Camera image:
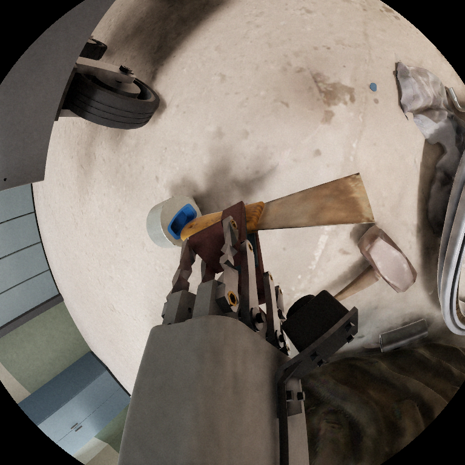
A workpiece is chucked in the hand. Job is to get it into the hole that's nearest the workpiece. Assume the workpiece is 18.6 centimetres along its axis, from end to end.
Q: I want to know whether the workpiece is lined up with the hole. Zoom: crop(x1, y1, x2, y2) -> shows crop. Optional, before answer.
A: crop(120, 160, 280, 320)
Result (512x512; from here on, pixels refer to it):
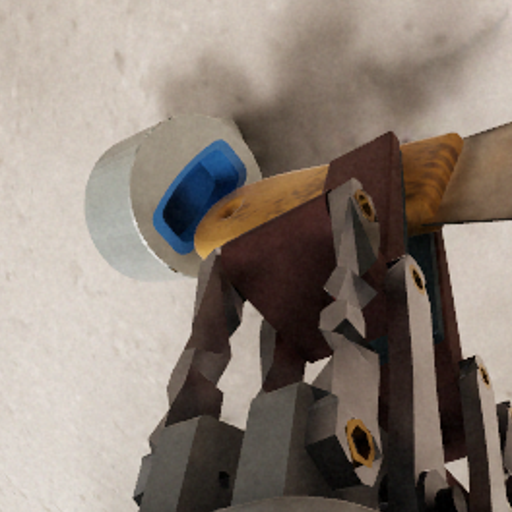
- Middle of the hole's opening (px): [202, 194]
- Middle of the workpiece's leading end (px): [215, 232]
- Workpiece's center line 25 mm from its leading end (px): [260, 221]
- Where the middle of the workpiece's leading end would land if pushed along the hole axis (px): [204, 234]
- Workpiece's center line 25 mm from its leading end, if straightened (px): [258, 225]
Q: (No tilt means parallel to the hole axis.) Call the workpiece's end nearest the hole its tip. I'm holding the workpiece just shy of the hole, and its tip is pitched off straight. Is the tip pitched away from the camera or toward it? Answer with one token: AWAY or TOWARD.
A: TOWARD
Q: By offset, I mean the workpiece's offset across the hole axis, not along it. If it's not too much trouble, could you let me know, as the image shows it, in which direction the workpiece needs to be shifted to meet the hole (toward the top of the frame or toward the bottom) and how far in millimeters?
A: Toward the top of the frame, 15 mm
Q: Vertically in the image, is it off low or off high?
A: Low
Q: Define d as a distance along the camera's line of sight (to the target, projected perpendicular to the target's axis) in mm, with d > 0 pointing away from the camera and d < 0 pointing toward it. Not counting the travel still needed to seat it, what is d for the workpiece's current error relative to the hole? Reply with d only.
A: -3
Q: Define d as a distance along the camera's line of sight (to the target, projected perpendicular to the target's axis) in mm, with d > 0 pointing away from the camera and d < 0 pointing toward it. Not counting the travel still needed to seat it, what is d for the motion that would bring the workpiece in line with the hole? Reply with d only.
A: 3
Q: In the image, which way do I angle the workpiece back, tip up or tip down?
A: Tip up
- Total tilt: 4°
